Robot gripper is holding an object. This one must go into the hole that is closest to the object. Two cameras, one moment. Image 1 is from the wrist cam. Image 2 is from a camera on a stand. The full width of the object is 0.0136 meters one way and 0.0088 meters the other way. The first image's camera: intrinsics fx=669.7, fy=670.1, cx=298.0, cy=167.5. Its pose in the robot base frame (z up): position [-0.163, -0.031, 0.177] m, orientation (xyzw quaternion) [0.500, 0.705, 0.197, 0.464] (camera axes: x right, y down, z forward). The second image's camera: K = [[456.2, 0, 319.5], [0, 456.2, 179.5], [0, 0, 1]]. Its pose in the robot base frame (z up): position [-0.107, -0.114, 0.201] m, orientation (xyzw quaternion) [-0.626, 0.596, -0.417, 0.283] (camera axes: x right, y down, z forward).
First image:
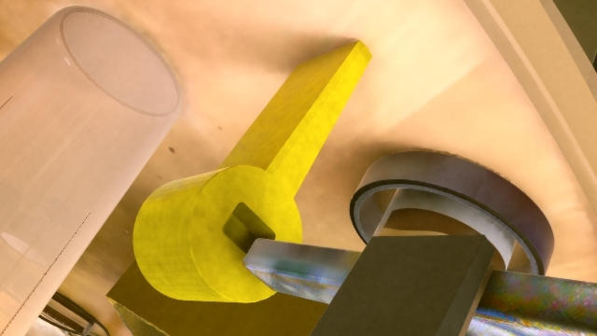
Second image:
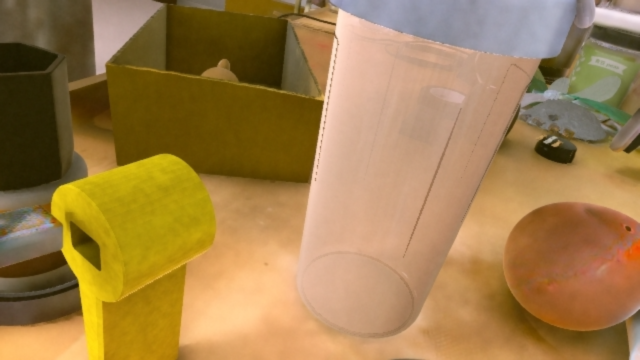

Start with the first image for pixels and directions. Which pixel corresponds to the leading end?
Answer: [264, 264]

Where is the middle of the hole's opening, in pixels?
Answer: [249, 232]

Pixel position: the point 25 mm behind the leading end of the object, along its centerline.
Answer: [323, 275]

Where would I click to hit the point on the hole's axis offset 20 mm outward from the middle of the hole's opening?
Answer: [295, 228]

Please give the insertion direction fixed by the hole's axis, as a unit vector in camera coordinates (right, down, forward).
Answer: [-0.62, 0.13, 0.77]

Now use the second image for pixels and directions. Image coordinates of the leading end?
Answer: [53, 226]

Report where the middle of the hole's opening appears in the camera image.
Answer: [85, 245]

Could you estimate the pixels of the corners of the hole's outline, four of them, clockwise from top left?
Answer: [69, 218], [99, 244], [101, 273], [72, 246]

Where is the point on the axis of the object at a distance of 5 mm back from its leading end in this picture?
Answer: [33, 231]

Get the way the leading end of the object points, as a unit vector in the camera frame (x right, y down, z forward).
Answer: [0.60, -0.19, 0.78]

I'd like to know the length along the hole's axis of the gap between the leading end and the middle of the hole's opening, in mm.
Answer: 5.4

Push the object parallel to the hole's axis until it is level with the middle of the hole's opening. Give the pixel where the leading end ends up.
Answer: [72, 219]

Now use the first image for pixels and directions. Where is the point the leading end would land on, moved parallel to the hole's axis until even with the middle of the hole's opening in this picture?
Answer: [252, 264]

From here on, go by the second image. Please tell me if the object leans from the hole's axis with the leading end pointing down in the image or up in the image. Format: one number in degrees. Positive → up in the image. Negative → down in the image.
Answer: -7.0

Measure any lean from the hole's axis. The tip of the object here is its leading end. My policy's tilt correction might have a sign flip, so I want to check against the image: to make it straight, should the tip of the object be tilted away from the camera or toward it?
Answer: The tip should be tilted toward the camera.

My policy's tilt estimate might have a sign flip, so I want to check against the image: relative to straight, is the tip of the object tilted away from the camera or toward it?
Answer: The tip is tilted away from the camera.

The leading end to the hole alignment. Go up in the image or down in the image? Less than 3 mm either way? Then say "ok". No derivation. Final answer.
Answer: Down

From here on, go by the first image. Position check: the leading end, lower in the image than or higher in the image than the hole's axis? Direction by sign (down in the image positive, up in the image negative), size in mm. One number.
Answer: 8.6

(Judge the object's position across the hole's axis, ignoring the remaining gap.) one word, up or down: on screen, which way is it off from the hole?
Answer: down

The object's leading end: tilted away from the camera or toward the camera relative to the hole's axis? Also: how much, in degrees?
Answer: 1.9 degrees away

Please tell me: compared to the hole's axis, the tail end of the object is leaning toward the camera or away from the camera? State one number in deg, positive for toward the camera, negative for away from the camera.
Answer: 1.9
